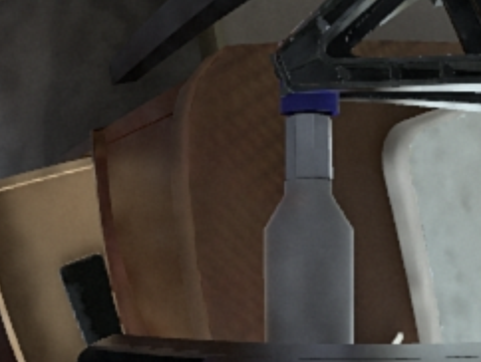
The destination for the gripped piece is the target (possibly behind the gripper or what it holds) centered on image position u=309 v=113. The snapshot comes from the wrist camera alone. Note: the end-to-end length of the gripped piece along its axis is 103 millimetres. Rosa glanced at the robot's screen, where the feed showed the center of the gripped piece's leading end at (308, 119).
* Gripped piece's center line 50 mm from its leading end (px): (310, 289)
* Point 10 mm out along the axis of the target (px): (309, 146)
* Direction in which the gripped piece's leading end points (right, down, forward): [-0.01, -1.00, 0.03]
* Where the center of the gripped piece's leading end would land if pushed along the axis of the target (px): (308, 112)
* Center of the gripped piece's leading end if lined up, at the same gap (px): (309, 120)
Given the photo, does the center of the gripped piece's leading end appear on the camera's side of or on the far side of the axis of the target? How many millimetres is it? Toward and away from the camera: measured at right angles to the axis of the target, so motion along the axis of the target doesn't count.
Can't tell exactly from this view: somewhere between 13.0 mm to the camera's side and 7.0 mm to the far side. A closer look or another angle would help.
